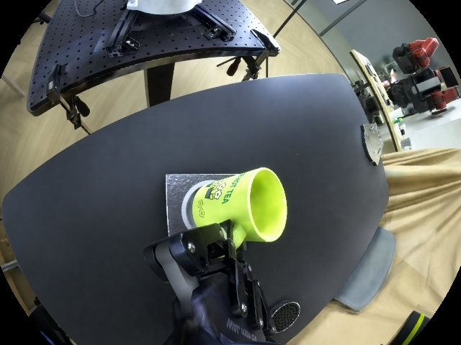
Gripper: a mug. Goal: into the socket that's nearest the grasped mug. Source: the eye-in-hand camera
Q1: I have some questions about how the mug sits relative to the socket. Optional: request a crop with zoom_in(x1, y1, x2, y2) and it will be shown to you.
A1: zoom_in(150, 140, 280, 270)
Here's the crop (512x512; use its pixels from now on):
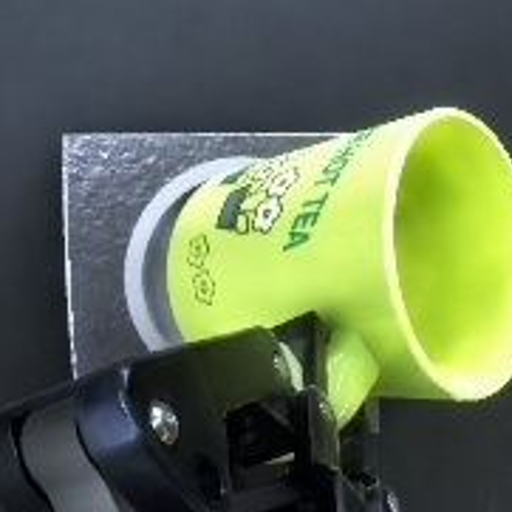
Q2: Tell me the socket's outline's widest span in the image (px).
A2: 204 px
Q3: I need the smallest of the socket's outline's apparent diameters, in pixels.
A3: 198 px
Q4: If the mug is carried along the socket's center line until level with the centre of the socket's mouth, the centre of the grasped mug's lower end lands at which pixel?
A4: (243, 274)
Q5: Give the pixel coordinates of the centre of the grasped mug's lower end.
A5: (256, 277)
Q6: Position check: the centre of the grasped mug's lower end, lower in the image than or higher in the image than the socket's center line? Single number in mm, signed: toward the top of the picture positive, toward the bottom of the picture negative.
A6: 0.8
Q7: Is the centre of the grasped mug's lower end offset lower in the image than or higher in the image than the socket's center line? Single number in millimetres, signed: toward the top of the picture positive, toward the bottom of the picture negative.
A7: 0.8
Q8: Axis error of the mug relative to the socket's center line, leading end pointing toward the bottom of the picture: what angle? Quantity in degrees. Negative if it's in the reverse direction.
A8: 12.7
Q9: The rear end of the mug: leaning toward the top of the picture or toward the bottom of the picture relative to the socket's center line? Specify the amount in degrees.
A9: up, 12.7°
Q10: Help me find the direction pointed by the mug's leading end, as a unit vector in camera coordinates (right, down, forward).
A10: [-0.73, 0.22, 0.65]
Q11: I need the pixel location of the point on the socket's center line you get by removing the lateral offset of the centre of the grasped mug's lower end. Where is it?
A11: (258, 279)
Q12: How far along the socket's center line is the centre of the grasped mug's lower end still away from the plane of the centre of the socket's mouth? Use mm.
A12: Hard to tell at this size: probably 8 to 36 mm. A closer look would settle it.
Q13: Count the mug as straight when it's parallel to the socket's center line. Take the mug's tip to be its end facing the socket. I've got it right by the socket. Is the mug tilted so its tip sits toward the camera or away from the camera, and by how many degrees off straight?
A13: Tip toward the camera, 23.4°
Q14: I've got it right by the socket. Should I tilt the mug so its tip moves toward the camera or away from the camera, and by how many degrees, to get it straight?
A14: Tip away from the camera, 23.4°
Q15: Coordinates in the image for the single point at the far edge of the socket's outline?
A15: (339, 298)
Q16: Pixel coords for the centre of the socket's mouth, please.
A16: (245, 276)
